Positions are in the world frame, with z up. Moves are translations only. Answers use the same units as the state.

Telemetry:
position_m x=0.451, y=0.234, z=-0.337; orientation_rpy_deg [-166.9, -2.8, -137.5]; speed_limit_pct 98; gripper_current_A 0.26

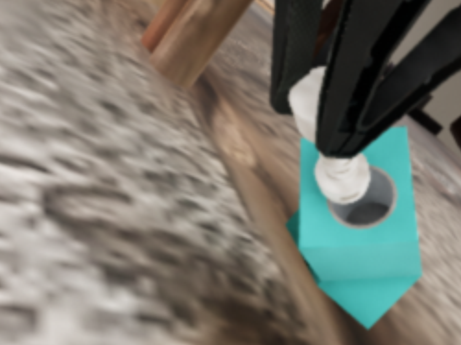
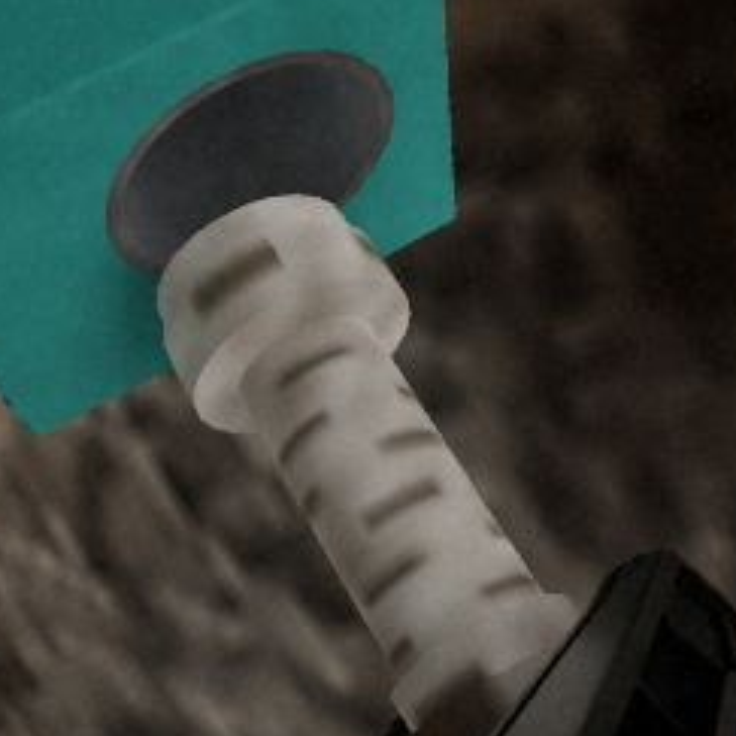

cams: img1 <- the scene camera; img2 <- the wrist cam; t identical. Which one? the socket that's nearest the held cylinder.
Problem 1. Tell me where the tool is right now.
x=0.451, y=0.234, z=-0.337
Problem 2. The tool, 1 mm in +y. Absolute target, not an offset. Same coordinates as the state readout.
x=0.451, y=0.235, z=-0.337
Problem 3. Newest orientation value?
[-166.9, -2.8, -137.5]
